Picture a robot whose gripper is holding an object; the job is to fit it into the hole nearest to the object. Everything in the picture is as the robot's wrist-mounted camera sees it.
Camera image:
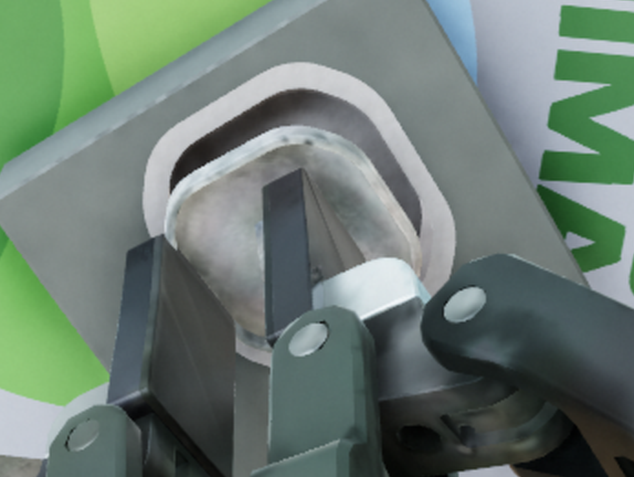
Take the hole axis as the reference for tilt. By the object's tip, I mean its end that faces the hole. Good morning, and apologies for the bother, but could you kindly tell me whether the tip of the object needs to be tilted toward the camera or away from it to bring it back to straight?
Away

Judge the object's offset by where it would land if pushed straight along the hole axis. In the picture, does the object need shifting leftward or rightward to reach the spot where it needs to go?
It needs shifting rightward.
